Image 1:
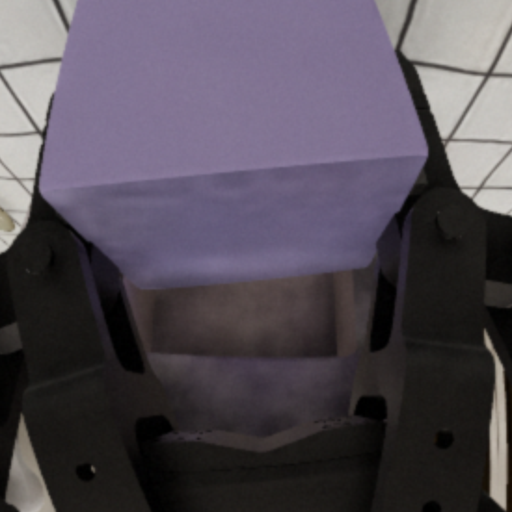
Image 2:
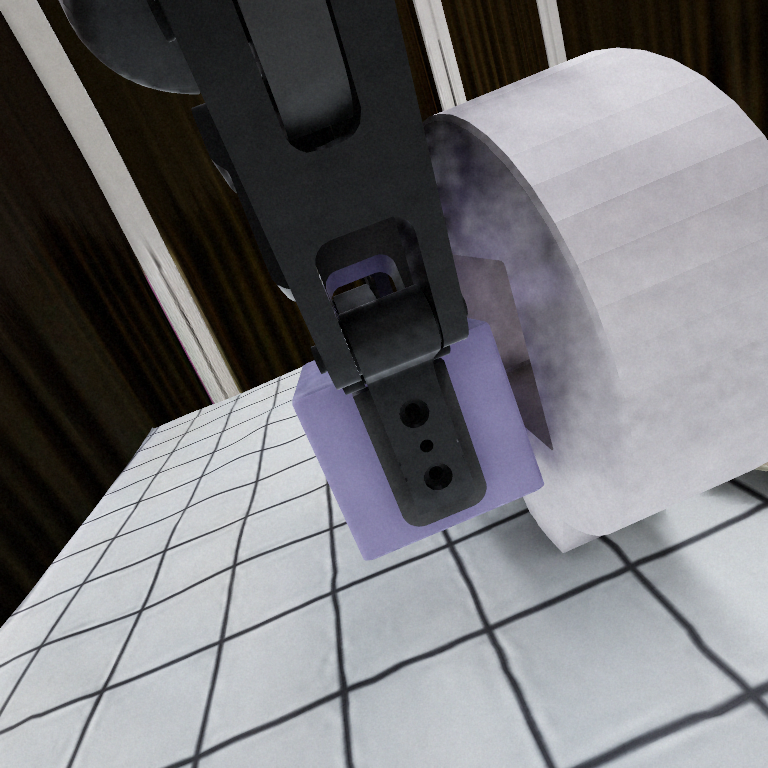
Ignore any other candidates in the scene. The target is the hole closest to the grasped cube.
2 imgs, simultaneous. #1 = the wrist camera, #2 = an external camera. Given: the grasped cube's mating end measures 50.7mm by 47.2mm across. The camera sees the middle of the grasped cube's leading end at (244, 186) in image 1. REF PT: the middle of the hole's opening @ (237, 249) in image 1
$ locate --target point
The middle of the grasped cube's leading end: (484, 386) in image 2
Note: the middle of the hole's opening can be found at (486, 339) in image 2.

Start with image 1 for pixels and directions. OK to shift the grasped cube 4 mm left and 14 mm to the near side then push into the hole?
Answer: Not yet. Twist the grasped cube 7° clockwise, as seen from its tail end. Then make that move, and slide it straight in.
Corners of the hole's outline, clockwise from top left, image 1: (140, 156), (345, 158), (356, 356), (115, 350)
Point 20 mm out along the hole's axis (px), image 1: (229, 214)
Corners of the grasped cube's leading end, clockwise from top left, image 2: (437, 309), (491, 320), (547, 488), (480, 427)
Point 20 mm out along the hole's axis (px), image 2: (422, 366)
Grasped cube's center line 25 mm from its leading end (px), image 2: (408, 418)
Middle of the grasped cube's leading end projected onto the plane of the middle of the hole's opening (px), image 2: (497, 380)
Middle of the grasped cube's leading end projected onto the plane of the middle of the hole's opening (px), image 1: (245, 194)
